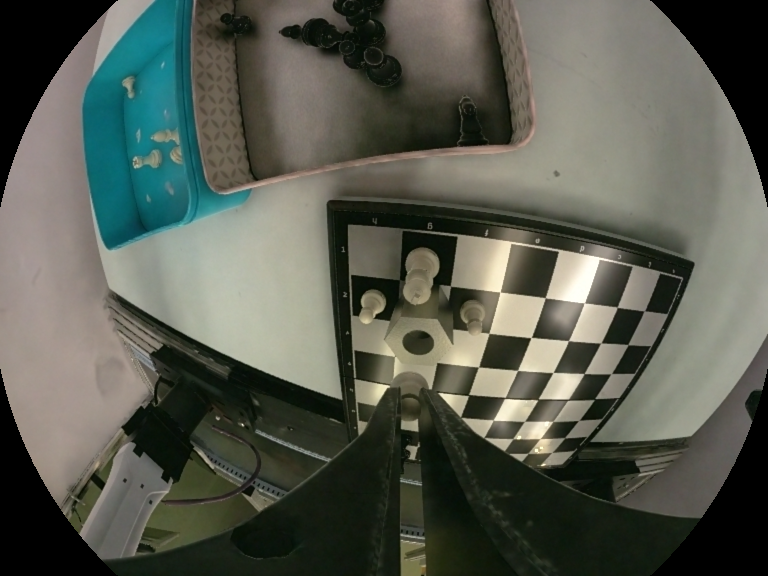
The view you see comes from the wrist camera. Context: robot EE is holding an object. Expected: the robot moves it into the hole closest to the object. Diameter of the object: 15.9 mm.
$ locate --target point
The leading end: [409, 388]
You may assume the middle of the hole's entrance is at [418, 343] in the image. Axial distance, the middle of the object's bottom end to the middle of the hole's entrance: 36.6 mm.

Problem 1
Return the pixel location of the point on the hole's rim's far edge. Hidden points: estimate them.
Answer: [416, 355]
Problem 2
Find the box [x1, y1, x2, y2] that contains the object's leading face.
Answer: [389, 370, 428, 406]
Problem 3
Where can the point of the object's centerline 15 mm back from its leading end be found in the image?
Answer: [409, 403]
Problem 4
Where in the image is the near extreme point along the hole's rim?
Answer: [420, 330]
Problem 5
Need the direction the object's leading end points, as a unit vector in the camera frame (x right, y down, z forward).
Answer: [0.09, 0.00, 1.00]
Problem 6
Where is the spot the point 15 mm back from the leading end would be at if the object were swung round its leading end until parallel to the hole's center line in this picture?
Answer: [403, 418]
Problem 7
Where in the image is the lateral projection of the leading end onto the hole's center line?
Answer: [408, 396]
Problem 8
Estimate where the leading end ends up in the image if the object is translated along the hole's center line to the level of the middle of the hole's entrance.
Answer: [418, 335]
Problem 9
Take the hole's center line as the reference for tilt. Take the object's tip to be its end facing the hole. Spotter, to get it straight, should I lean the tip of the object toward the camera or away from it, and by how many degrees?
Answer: Toward the camera, 28°
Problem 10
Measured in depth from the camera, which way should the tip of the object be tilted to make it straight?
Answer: Toward the camera
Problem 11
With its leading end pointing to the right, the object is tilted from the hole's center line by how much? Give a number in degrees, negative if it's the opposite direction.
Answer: -4
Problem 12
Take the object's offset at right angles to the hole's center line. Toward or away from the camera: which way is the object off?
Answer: Toward the camera
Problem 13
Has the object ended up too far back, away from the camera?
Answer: No
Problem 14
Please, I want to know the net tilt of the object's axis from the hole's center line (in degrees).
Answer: 28
